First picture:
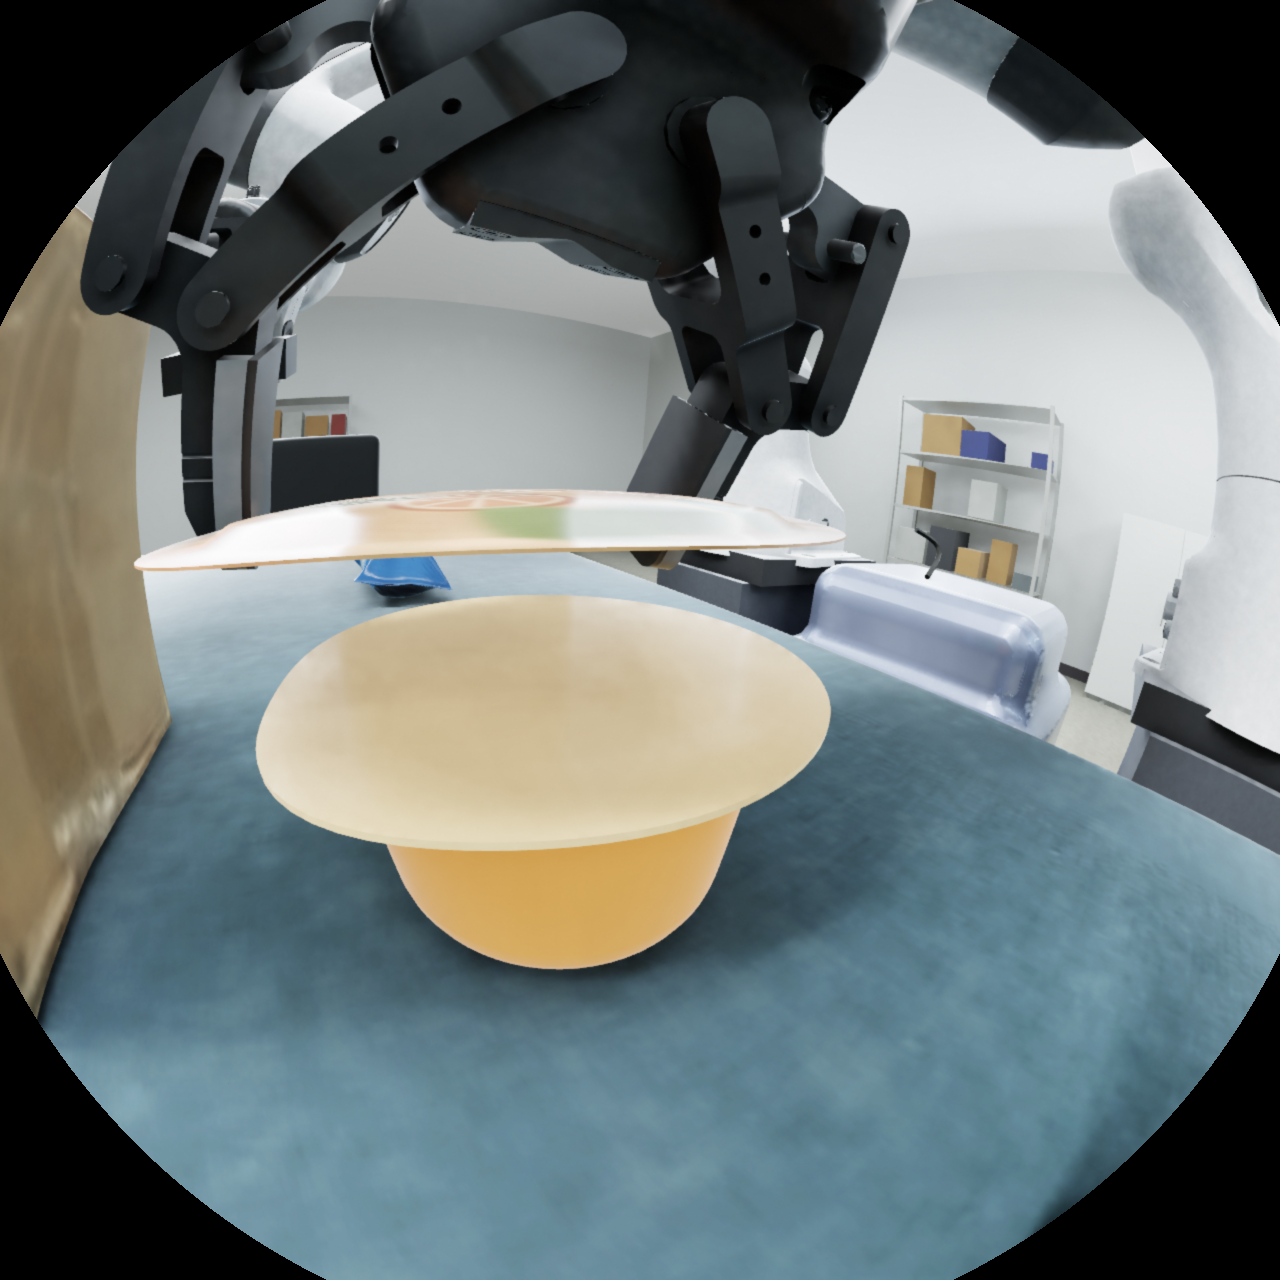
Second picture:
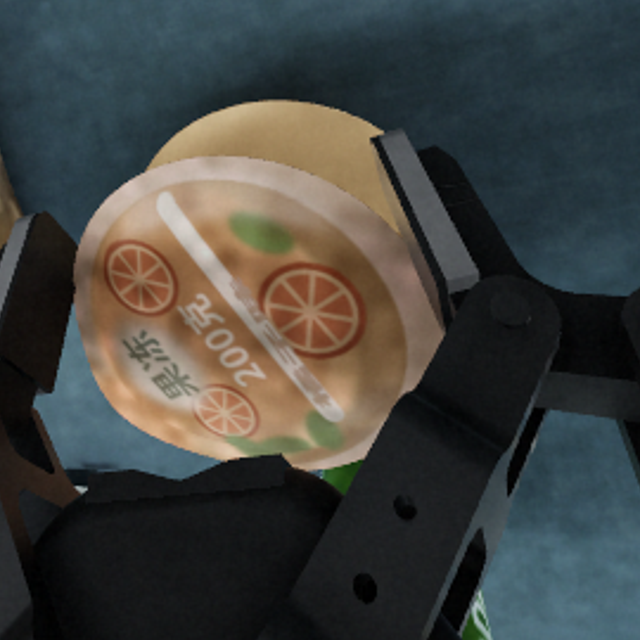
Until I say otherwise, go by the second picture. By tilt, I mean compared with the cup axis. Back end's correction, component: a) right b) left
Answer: a

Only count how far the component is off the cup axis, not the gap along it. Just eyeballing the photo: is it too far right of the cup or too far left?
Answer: It's too far left.

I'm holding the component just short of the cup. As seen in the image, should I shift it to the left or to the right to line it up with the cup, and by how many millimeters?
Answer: To the right, 6.6 mm

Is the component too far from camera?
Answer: Yes

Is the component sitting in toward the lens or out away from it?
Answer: out
